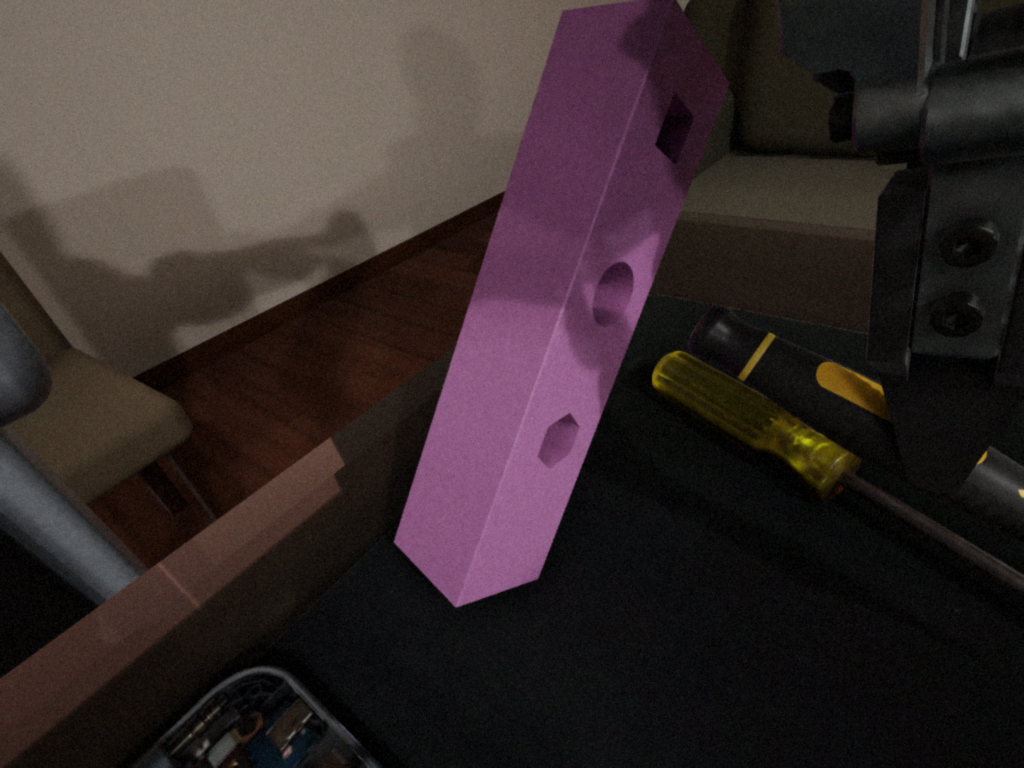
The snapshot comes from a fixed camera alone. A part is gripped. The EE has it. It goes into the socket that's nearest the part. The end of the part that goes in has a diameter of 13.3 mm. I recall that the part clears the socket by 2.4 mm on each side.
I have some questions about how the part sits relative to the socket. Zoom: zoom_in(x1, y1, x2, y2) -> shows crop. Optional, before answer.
zoom_in(550, 110, 1000, 560)
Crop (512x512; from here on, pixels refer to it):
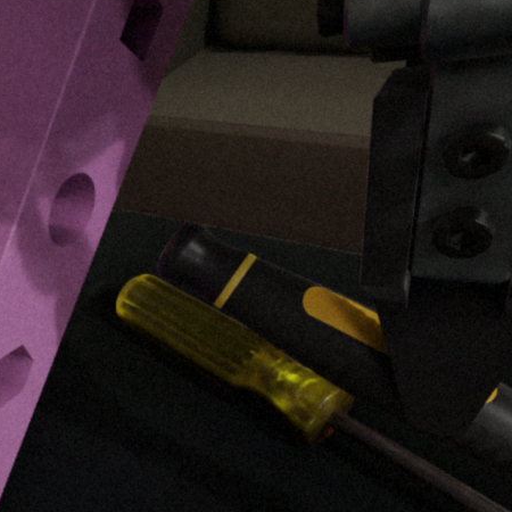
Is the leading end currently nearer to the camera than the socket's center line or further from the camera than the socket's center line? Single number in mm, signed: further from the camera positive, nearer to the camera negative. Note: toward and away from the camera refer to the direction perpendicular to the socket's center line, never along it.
-3.9
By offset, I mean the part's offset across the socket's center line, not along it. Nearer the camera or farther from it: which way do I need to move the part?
Farther from it.
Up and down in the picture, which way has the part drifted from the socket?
Down
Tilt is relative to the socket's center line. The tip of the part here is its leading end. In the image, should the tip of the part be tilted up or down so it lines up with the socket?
down
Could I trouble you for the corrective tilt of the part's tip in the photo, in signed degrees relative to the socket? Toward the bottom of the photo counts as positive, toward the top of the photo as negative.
+12°
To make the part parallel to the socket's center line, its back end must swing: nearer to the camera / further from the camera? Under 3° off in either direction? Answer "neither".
nearer
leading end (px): x=169, y=244
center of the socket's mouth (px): x=72, y=210
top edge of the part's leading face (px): x=186, y=218
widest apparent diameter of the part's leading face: 62 px
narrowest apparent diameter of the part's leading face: 7 px
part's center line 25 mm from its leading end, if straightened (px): x=299, y=286
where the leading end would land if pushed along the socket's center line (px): x=63, y=210
